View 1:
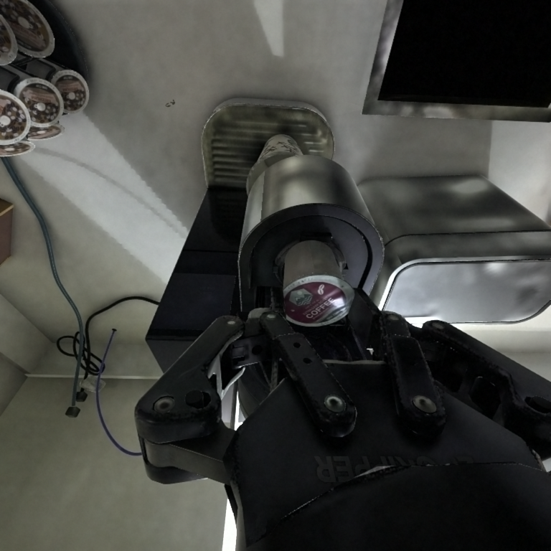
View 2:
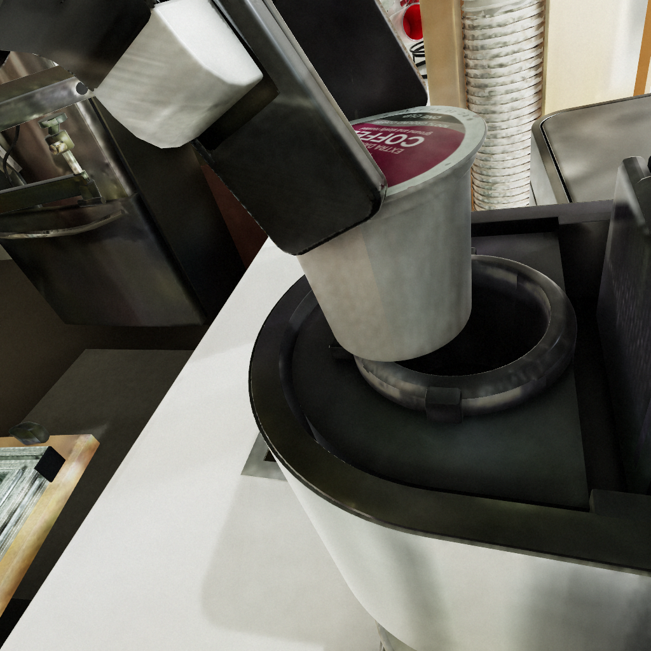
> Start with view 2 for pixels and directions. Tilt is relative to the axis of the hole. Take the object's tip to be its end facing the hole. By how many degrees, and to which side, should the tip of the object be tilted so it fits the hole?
2° to the left
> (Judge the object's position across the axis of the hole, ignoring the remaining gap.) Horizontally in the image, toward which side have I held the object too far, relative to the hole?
The left.
